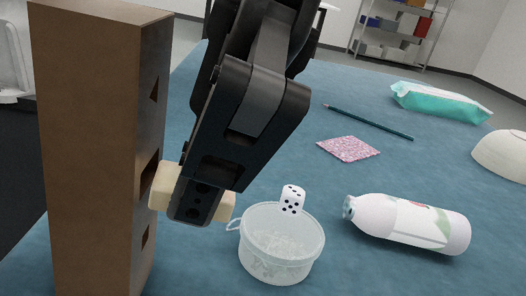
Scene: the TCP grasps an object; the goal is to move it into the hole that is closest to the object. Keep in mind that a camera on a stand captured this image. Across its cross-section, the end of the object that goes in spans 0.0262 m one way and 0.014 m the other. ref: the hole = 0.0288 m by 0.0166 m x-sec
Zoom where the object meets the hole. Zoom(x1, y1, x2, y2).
zoom(120, 110, 290, 280)
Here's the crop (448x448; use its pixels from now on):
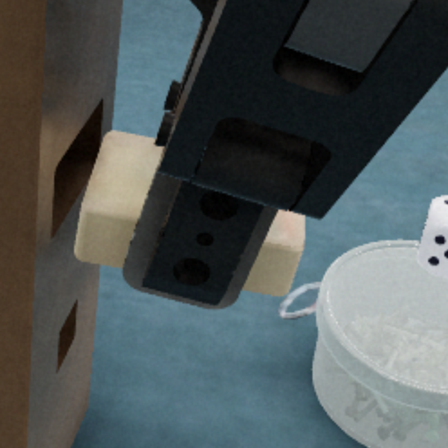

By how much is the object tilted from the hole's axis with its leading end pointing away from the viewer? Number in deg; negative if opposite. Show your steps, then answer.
If it were straight, the object would be seen about 77° from end-on
It's seen about 84° from end-on
Its tail end leans 84 - 77 = 7° away from the viewer, so its leading end points toward the viewer
Answer: -7

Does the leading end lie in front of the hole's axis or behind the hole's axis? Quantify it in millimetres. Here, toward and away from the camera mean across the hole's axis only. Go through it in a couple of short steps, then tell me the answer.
Leading end at (87, 189), hole at (78, 164)
Gap along the axis ≈ 2.4 mm
Pushed straight in, it lands at (75, 187)
Its miss has a component of 2.5 px away from the viewer
Scale that way ≈ 1.23 px/mm
Offset = 2.5 / 1.23 = 2.0 mm
Answer: behind, 2.0 mm

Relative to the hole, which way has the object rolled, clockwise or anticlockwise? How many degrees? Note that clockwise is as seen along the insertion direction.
anticlockwise, 4 deg
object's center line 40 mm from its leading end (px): (284, 227)
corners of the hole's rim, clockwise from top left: (104, 95), (98, 162), (50, 241), (54, 167)
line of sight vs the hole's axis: 76 deg
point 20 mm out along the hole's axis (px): (178, 184)
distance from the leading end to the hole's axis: 4.9 mm
